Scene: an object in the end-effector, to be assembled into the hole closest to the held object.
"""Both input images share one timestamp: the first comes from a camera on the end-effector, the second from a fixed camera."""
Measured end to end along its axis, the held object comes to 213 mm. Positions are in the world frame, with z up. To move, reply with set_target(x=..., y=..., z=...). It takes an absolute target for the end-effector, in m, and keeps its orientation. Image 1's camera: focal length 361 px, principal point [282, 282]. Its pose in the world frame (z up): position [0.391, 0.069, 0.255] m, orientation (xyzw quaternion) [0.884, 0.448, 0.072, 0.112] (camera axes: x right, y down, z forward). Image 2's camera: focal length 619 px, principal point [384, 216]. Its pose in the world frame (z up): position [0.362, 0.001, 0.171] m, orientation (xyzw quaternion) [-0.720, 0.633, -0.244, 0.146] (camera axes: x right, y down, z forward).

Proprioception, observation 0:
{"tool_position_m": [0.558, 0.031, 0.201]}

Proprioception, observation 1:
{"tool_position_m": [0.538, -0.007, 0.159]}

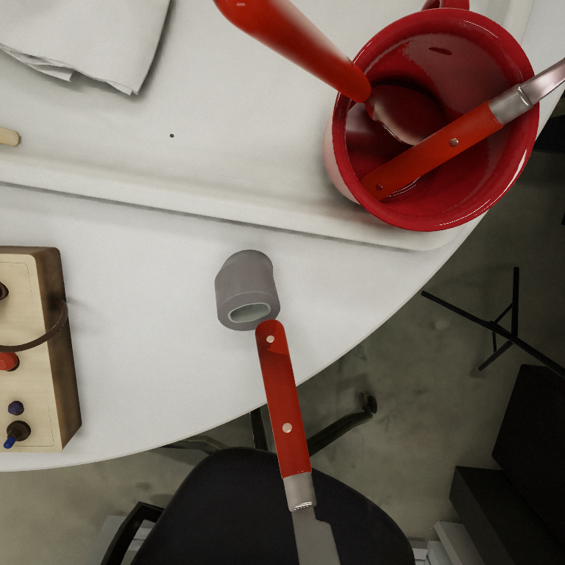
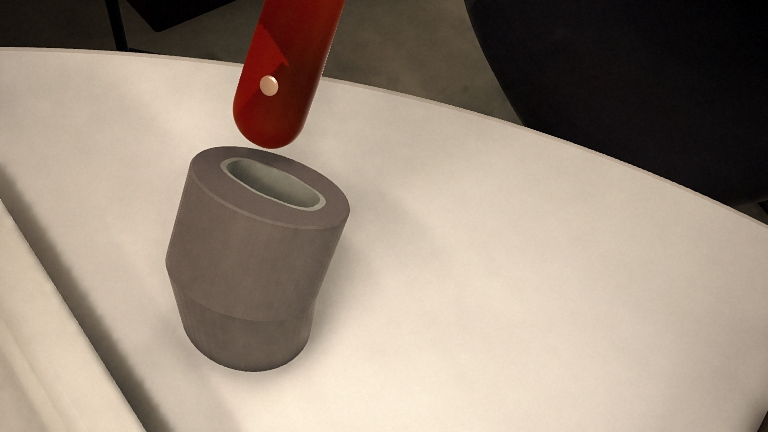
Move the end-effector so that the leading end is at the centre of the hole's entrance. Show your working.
Now at [0.538, -0.007, 0.159]
Move by [-0.011, -0.005, 0.001]
x: 0.538 - 0.011 = 0.527
y: -0.007 - 0.005 = -0.012
z: 0.159 + 0.001 = 0.160
=> set_target(x=0.527, y=-0.012, z=0.160)
